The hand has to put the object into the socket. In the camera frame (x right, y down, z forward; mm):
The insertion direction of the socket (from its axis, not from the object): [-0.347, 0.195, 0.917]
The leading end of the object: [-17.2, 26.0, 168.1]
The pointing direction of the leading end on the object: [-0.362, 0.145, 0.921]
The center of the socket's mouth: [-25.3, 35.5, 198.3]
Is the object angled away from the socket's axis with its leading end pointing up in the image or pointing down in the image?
Up
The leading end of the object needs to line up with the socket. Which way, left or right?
Right
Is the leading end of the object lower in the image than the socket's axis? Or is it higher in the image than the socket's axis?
Higher
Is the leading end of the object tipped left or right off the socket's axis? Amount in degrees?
Left, 1 degree
